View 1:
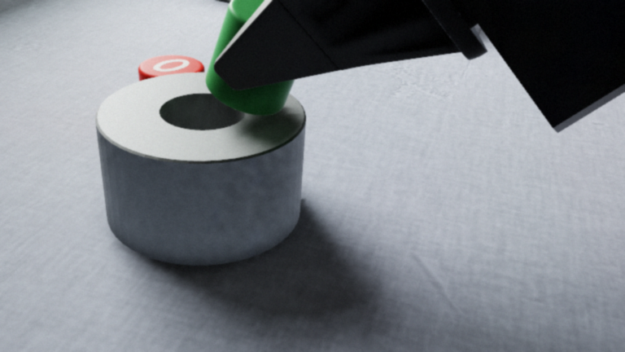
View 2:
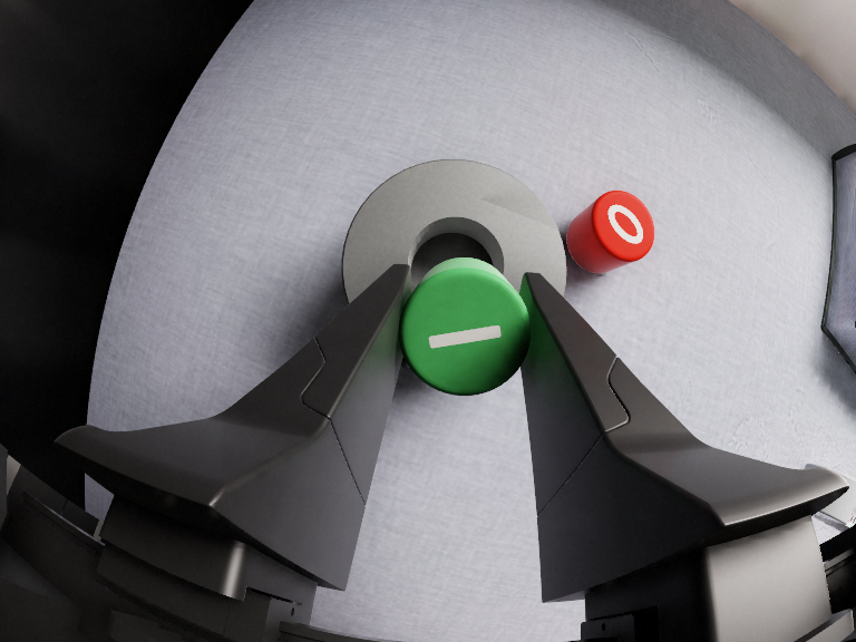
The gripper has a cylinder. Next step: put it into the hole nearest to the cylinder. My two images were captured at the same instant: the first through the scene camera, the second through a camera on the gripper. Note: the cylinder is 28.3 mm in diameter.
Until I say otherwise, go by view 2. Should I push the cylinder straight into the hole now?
Not yet. Tilt the cylinder's upper end 5° to the right and 17° toward the top of the picture, pivoting on its bottom. Move the cylinder 1.4 mm to the left and 14.1 mm toward the top of the picture. Then guide it straight in.
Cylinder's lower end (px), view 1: (244, 93)
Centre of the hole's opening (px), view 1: (203, 110)
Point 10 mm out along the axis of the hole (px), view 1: (202, 83)
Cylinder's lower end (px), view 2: (463, 307)
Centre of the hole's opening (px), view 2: (456, 262)
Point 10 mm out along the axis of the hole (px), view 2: (459, 255)
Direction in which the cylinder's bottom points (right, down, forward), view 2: [0.08, -0.25, 0.97]
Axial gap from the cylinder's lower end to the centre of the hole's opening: 6.5 mm
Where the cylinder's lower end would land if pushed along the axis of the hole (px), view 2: (461, 308)
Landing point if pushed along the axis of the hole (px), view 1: (244, 110)
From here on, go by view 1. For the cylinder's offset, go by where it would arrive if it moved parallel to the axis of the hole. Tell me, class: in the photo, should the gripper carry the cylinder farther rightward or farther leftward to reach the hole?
It should carry it farther leftward.
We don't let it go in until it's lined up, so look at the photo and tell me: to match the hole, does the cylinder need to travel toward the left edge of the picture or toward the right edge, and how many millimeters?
Toward the left edge, 14.2 mm
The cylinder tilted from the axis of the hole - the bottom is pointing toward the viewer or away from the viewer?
Away
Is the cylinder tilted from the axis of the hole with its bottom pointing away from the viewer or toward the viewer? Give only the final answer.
Away
